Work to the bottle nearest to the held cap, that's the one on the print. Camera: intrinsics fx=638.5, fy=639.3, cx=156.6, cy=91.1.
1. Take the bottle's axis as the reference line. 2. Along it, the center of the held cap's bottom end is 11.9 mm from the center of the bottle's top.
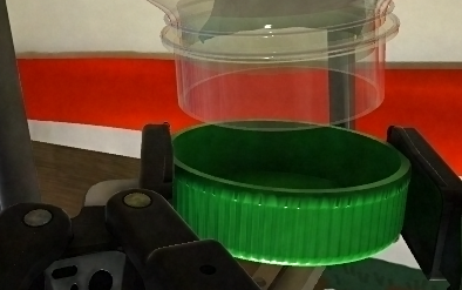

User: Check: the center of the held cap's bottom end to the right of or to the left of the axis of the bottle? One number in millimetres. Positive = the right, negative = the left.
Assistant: 0

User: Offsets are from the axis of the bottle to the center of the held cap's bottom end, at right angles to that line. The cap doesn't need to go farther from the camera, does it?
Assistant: Yes, it does.

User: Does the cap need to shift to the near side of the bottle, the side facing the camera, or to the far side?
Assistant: far

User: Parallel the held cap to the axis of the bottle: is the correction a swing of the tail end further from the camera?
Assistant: Yes

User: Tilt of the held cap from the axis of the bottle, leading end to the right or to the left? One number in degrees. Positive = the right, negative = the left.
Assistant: 5
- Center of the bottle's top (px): (278, 94)
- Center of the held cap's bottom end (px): (282, 149)
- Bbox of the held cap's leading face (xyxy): [161, 118, 411, 193]
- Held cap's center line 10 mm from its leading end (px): (279, 187)
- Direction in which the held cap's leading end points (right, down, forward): [0.01, -0.98, -0.21]
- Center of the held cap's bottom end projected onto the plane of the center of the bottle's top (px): (280, 103)
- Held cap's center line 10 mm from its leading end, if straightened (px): (283, 185)
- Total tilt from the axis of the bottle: 9°
